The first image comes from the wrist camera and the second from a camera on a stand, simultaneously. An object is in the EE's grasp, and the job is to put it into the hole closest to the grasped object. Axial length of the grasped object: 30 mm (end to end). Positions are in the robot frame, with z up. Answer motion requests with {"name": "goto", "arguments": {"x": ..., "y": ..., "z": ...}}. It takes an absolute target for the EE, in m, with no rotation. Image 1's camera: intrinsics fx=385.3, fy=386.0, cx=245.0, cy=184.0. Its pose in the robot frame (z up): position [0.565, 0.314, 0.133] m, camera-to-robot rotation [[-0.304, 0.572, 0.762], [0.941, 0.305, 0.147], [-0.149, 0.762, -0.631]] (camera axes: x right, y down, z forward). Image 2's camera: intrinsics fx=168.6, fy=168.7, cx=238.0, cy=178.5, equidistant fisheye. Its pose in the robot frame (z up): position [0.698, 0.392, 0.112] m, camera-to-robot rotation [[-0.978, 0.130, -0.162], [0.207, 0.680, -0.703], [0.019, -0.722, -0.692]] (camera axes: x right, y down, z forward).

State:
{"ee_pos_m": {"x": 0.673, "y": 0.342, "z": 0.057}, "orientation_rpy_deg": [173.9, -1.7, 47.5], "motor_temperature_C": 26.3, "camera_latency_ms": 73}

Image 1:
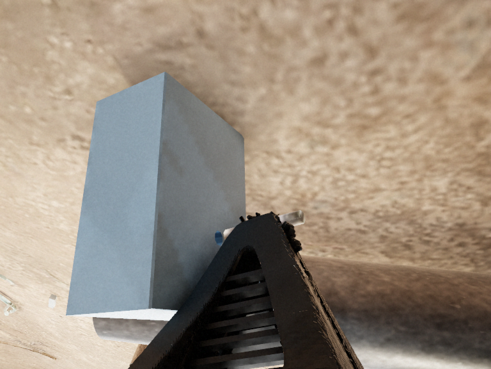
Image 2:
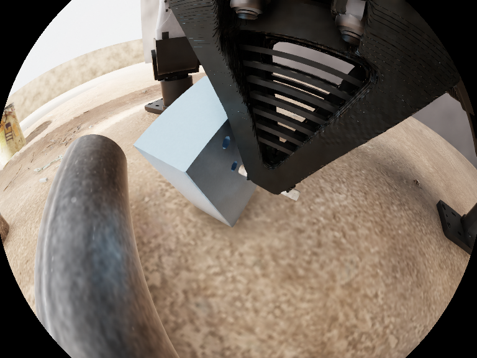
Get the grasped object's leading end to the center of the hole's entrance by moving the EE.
{"name": "goto", "arguments": {"x": 0.676, "y": 0.340, "z": 0.057}}
